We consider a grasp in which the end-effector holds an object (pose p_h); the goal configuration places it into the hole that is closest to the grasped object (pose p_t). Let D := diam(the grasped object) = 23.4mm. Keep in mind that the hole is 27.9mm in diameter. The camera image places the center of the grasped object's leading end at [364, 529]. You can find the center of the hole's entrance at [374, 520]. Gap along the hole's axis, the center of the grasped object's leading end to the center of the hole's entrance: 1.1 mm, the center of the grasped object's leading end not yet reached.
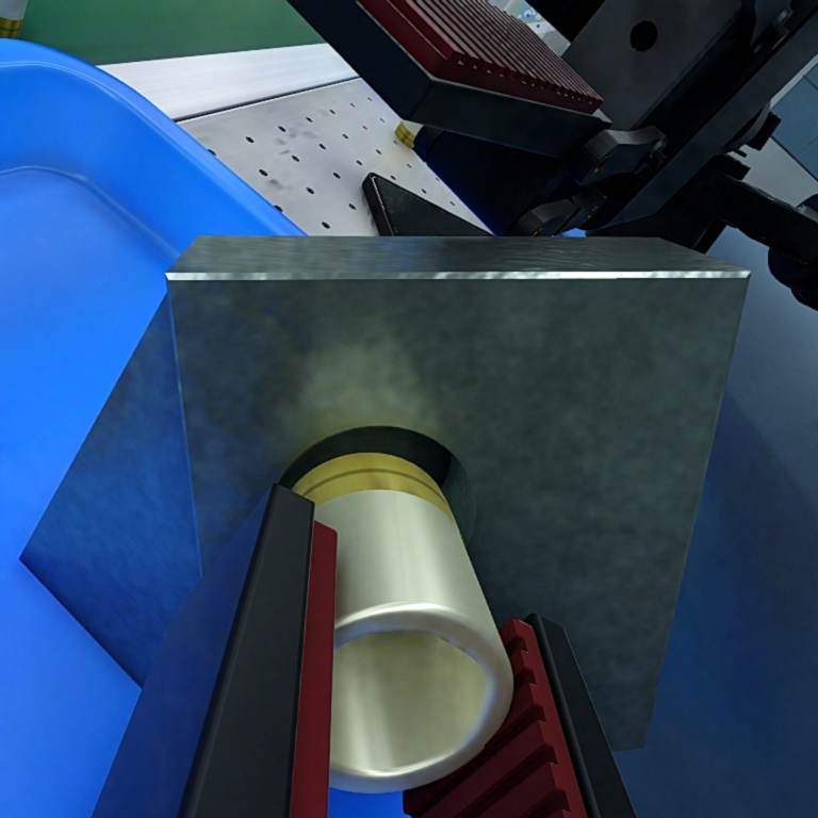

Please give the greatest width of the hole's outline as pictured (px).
209

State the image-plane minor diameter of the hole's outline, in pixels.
176

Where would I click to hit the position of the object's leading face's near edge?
[352, 452]

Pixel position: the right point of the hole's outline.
[476, 503]

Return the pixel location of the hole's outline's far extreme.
[386, 602]

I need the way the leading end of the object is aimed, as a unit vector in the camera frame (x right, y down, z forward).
[-0.15, -0.39, 0.91]

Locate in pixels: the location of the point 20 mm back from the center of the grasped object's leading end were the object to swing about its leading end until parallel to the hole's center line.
[377, 634]

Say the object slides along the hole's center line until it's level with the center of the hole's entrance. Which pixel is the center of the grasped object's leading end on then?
[363, 525]

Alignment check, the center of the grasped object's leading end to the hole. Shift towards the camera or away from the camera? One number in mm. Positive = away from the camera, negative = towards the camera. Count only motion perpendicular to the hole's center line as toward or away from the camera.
-0.5

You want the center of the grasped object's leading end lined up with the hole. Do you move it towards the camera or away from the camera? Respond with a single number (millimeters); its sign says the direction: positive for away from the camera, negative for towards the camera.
-0.5

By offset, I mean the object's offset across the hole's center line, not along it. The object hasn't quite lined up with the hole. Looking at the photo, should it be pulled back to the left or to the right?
It should be pulled back to the right.

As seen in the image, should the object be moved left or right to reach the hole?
Right

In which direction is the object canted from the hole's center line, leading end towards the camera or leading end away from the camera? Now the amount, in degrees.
0 degrees

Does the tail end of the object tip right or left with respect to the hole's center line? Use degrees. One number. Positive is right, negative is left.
1

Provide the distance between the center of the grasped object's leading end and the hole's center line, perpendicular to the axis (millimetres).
1.6
